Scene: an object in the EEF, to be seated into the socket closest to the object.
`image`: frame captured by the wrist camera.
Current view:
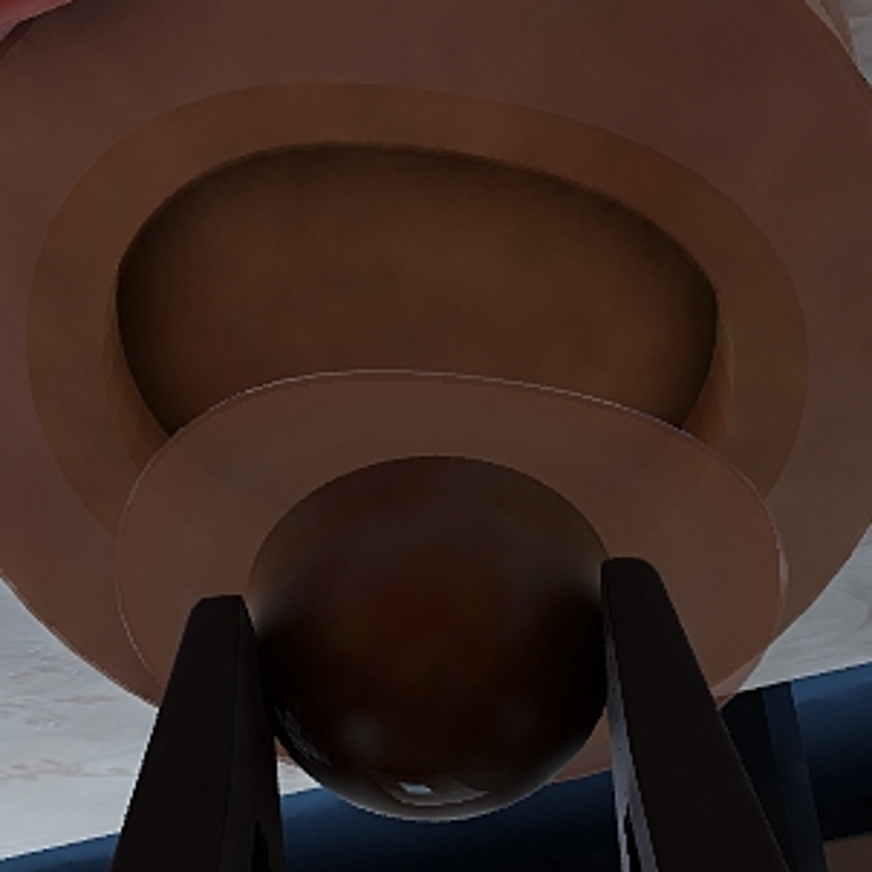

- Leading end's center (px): (452, 583)
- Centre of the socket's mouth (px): (419, 375)
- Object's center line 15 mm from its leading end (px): (461, 719)
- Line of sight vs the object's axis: 39 degrees
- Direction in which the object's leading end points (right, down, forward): [-0.02, -0.63, 0.78]
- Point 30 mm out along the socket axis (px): (424, 571)
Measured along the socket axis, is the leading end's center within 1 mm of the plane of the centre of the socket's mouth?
No
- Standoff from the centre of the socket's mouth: 22 mm
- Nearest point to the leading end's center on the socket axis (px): (422, 514)
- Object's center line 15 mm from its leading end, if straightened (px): (458, 702)
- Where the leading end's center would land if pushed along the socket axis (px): (446, 439)
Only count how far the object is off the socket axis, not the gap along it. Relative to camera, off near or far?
Far
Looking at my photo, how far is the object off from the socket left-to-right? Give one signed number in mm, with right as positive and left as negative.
+2 mm
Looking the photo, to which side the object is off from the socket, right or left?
Right
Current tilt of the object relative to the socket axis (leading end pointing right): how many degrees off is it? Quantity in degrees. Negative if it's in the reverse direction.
-1
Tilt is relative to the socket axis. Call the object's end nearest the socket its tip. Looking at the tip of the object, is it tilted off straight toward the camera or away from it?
Toward
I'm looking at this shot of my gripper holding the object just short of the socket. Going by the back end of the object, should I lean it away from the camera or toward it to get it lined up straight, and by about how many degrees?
Toward the camera, 6°
